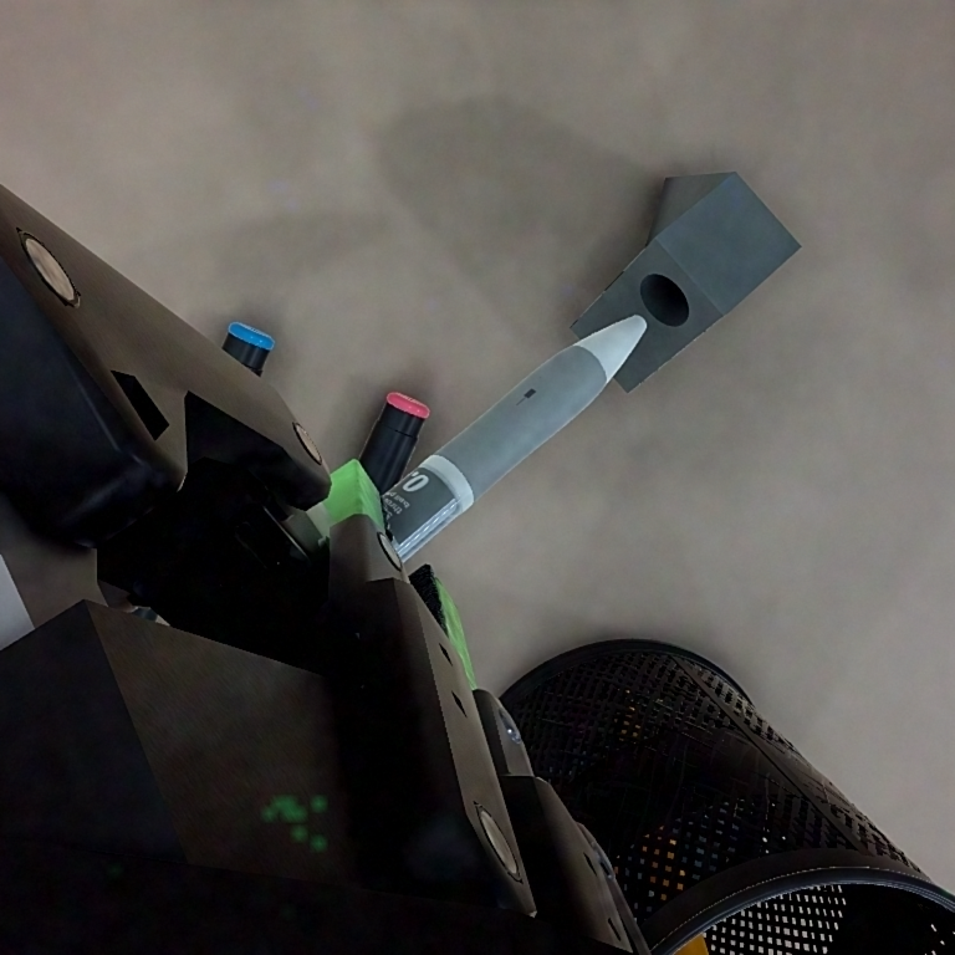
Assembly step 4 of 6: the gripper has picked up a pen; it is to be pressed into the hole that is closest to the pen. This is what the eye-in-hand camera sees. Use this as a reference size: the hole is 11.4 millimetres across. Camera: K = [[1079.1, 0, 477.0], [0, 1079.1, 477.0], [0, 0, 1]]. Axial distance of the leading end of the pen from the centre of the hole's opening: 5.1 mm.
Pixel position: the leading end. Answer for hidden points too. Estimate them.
(640, 322)

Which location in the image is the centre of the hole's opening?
(664, 300)

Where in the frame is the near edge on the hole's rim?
(679, 287)

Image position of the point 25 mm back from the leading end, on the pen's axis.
(551, 396)

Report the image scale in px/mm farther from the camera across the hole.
3.4

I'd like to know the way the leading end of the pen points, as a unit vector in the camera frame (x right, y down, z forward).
[0.69, -0.59, 0.42]

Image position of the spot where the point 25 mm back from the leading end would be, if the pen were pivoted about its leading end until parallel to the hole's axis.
(552, 397)

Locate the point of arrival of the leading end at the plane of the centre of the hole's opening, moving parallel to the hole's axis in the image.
(657, 307)

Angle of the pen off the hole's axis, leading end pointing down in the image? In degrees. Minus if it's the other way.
1

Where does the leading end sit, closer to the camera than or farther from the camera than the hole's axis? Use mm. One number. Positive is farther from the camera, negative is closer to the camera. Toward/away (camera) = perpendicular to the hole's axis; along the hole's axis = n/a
3.0

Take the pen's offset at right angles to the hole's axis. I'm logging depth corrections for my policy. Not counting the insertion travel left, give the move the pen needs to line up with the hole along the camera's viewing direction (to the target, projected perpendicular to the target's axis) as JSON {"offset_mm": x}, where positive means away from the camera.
{"offset_mm": -3.0}

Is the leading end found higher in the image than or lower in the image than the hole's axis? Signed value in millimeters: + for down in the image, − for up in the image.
0.2

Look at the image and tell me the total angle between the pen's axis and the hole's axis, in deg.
1
